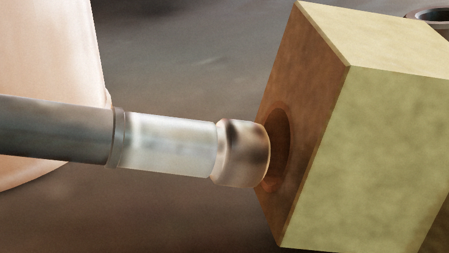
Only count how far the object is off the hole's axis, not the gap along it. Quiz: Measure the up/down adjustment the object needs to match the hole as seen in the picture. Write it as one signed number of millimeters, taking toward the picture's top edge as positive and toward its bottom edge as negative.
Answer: +2.3 mm
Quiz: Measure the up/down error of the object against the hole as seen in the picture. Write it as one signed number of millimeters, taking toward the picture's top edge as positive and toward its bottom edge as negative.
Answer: -2.3 mm
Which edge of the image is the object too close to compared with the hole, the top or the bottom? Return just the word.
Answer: bottom
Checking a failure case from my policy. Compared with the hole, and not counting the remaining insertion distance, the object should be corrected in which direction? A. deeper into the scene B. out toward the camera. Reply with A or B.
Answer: B
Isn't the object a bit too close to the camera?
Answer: No
